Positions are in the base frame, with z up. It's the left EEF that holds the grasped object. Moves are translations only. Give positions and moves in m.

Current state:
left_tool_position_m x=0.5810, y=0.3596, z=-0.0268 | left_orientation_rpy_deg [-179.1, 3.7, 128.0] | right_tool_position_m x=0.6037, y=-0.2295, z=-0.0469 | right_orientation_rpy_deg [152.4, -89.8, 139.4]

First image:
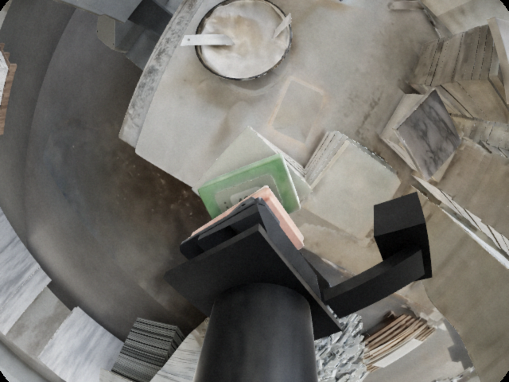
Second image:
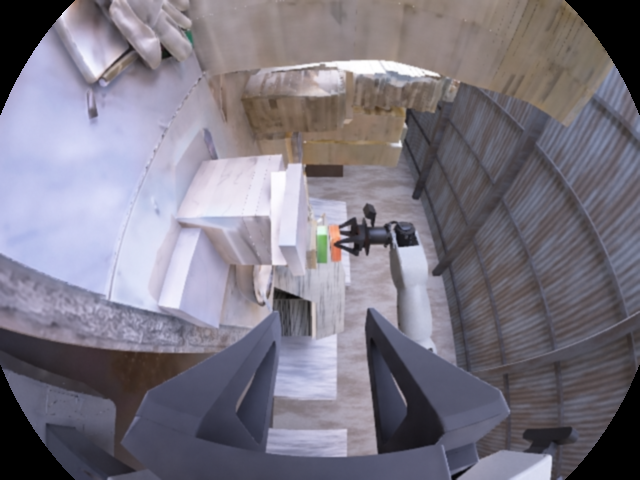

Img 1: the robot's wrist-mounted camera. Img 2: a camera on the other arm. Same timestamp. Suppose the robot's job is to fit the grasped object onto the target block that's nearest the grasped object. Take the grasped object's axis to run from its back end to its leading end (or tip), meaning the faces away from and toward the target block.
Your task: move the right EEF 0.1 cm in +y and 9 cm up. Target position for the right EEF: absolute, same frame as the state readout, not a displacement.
x=0.6037, y=-0.2285, z=0.0431
